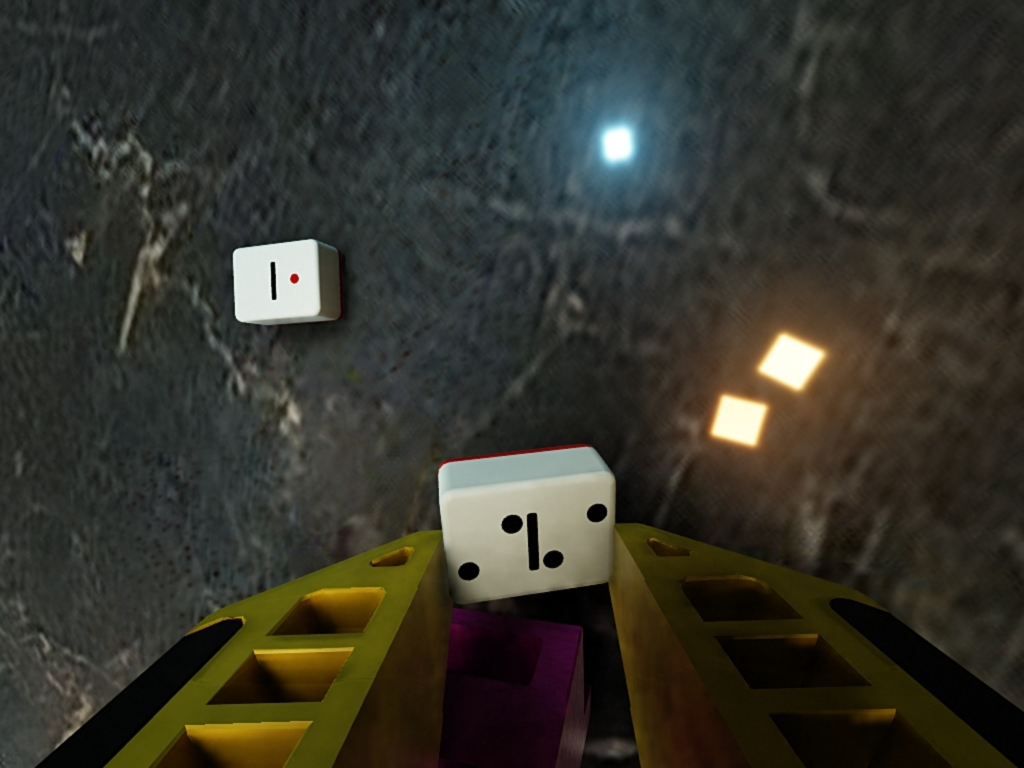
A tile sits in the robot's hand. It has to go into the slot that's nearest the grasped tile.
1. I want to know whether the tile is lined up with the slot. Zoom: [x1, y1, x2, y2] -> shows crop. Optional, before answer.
[310, 268, 810, 768]
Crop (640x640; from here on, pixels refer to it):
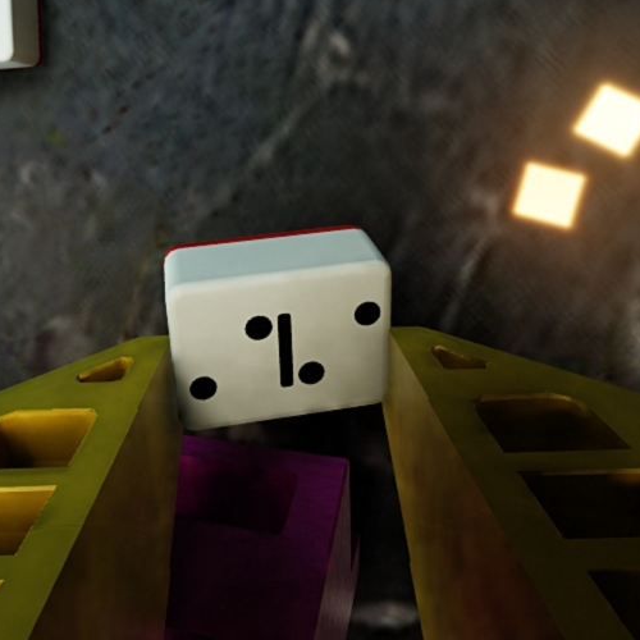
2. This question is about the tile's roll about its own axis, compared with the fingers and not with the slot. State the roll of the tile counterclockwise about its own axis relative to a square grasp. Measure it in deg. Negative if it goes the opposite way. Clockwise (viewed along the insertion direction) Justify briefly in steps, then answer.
Across its leading end, its midline runs from (179, 403) to (376, 375)
Square in the fingers, that would run from (180, 392) to (380, 385)
So it's rolled about 9° counterclockwise
Answer: 9
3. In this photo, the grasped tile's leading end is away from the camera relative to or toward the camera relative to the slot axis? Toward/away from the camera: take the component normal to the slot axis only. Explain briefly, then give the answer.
Leading end at (279, 389), slot at (207, 488)
Gap along the axis ≈ 27.5 mm
Pushed straight in, it lands at (286, 549)
Its miss has a component of 67.6 px toward the camera
Scale that way ≈ 4.72 px/mm
Offset = 67.6 / 4.72 = 14.3 mm
Answer: Toward
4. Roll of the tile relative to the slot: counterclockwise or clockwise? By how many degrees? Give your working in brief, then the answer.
Across its leading end, its midline runs from (179, 403) to (376, 375)
Matched to the slot, that would run from (186, 376) to (381, 402)
So it's rolled about 24° counterclockwise
Answer: Counterclockwise, 24°
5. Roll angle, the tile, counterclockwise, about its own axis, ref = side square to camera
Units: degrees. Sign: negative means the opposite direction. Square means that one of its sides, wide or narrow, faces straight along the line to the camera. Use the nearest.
9
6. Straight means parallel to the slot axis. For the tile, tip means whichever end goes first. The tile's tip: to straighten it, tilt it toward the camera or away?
Toward, by 5°.
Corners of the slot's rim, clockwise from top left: (146, 449), (300, 473), (282, 535), (110, 504)
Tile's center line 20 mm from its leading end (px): (273, 263)
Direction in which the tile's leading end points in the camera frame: [0.05, 0.95, 0.30]
